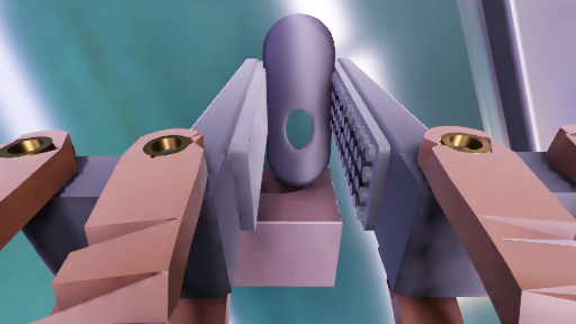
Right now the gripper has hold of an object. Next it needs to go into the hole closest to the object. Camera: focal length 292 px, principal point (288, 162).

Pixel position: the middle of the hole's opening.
(275, 187)

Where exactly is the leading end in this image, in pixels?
(298, 183)

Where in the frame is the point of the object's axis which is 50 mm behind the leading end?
(298, 38)

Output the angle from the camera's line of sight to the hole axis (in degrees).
55 degrees

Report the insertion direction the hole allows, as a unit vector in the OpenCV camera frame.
[-0.01, 0.86, 0.50]

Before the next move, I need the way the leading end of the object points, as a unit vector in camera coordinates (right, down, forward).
[0.01, 0.94, 0.34]

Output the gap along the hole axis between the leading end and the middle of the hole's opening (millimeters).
5.5 mm

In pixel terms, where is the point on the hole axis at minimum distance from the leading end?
(275, 175)

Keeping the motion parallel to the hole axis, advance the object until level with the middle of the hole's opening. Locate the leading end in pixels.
(298, 195)

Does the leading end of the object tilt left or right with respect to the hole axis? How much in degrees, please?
right, 1 degree

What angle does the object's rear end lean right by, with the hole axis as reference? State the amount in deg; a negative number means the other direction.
-1

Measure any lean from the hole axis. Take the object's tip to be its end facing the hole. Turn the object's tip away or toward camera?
away

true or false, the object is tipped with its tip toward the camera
true

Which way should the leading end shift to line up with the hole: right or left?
left

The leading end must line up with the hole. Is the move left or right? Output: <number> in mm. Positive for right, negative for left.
-8.9

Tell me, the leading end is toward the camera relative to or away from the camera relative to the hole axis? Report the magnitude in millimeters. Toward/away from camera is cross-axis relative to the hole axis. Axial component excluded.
toward, 5.1 mm

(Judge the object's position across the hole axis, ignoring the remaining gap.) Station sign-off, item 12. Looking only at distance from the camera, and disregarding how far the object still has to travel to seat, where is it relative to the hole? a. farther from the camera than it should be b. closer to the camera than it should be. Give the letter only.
b
